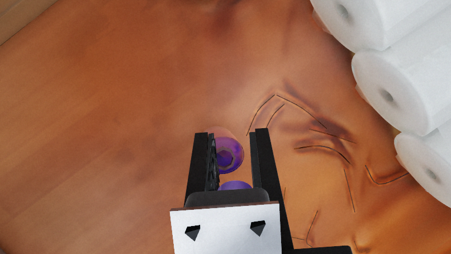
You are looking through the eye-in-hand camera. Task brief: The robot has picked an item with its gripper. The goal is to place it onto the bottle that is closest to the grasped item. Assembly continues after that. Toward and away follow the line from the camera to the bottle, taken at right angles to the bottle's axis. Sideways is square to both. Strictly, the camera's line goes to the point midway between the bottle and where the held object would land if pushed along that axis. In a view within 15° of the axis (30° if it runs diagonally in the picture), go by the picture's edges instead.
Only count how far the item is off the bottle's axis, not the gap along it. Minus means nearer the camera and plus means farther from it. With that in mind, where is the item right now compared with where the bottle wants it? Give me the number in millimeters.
+8.1 mm

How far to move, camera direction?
8.1 mm toward the camera.
